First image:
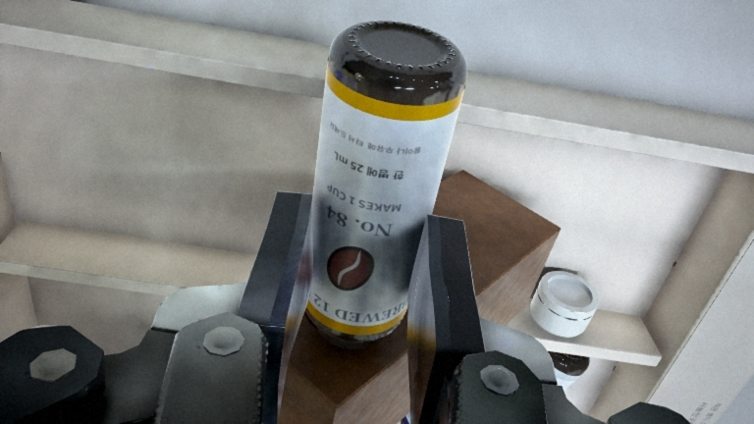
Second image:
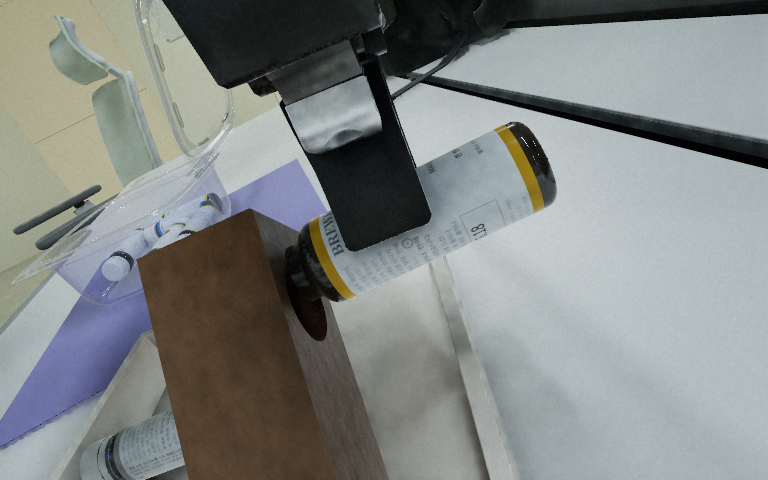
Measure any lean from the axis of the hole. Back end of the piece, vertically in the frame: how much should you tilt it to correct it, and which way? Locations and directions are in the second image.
3°, down

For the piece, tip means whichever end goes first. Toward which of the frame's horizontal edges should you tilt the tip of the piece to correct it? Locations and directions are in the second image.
Toward the top edge

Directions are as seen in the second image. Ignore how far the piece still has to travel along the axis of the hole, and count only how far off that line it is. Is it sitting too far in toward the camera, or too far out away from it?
Too far in toward the camera

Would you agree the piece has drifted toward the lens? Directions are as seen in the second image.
Yes

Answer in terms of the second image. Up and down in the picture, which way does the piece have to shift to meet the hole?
Down

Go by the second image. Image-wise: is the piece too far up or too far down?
Too far up

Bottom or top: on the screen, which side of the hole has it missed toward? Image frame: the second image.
top
